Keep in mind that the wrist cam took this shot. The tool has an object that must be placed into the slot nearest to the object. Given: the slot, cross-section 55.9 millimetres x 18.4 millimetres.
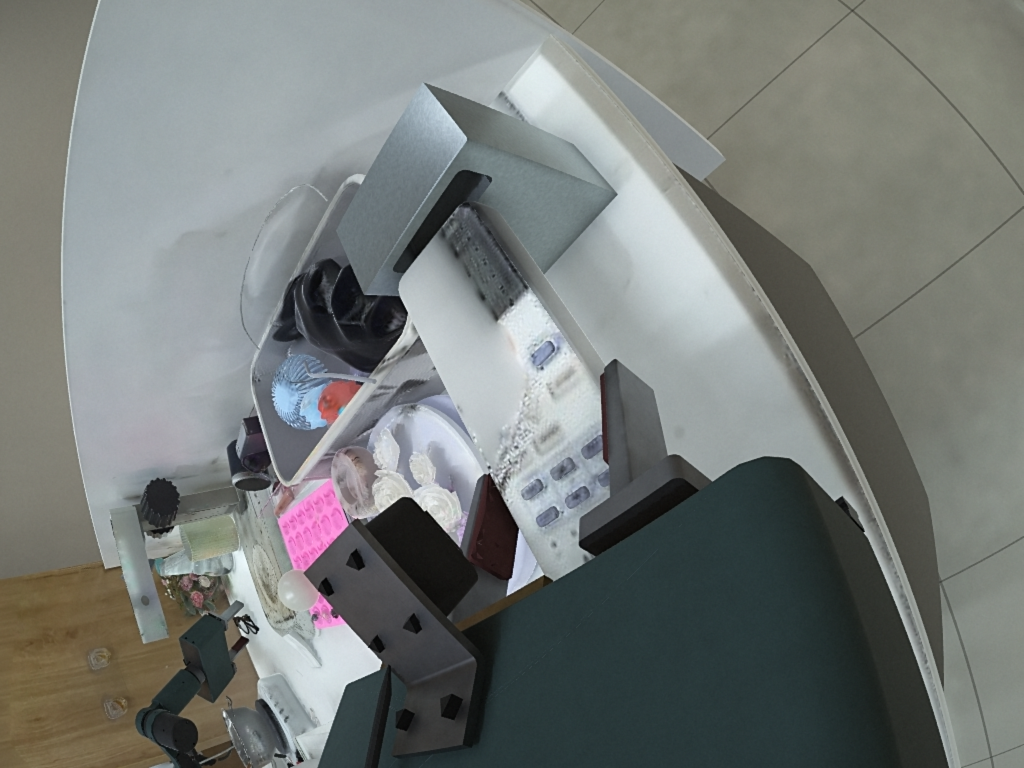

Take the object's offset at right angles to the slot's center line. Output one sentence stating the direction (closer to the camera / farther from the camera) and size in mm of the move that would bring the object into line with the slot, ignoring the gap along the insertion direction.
Move it 8.9 mm closer to the camera.
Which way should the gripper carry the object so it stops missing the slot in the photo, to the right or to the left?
It should carry it to the right.
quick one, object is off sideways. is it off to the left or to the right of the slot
to the left
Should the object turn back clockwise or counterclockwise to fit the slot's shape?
counterclockwise
